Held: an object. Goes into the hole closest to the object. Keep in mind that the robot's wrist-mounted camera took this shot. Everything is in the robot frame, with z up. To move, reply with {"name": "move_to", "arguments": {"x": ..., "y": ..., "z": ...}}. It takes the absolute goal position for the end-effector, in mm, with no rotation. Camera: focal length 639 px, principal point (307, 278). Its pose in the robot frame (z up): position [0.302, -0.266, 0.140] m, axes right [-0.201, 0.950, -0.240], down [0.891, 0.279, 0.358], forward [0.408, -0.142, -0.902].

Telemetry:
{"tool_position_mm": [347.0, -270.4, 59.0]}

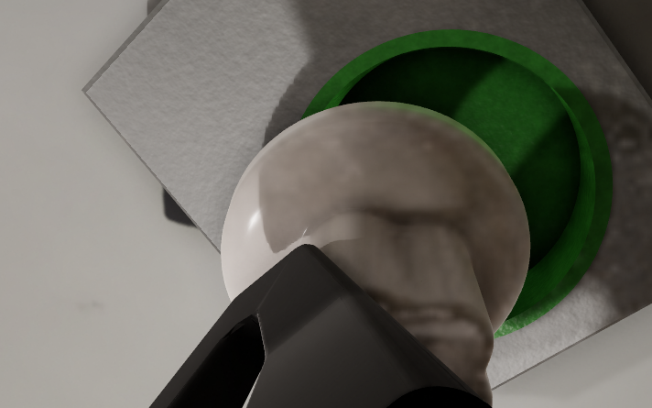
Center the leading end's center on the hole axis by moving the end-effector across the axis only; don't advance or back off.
{"name": "move_to", "arguments": {"x": 339.0, "y": -261.6, "z": 59.0}}
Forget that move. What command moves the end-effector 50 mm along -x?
{"name": "move_to", "arguments": {"x": 297.0, "y": -270.4, "z": 59.0}}
